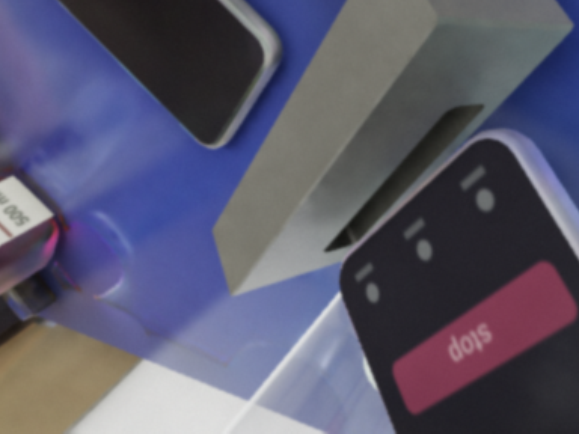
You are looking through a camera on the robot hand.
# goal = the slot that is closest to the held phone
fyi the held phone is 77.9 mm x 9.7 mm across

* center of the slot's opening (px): (394, 187)
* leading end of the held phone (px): (412, 197)
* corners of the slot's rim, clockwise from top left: (450, 107), (488, 103), (356, 243), (320, 254)

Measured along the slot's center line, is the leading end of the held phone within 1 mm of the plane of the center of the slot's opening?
no
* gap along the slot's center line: 8.6 mm
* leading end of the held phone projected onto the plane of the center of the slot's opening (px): (399, 169)
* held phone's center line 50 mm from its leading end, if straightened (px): (503, 385)

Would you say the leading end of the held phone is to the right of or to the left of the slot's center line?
right

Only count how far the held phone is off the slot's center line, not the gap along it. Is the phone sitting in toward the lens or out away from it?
in

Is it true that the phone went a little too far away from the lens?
No

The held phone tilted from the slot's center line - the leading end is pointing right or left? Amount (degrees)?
left, 1°

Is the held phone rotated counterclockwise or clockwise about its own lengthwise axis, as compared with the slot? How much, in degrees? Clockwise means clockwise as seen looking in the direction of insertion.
clockwise, 8°
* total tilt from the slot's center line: 1°
